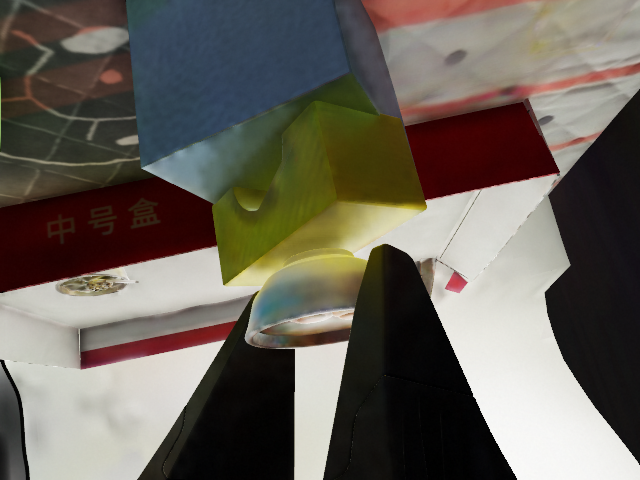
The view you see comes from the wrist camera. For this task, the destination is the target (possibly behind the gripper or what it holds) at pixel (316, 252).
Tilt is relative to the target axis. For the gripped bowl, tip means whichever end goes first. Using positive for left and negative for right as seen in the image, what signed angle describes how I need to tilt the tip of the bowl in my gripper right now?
3°
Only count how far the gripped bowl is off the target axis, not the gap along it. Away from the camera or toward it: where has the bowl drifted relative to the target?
Toward it
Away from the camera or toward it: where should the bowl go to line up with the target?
Away from it
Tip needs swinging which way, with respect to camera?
Toward the camera.
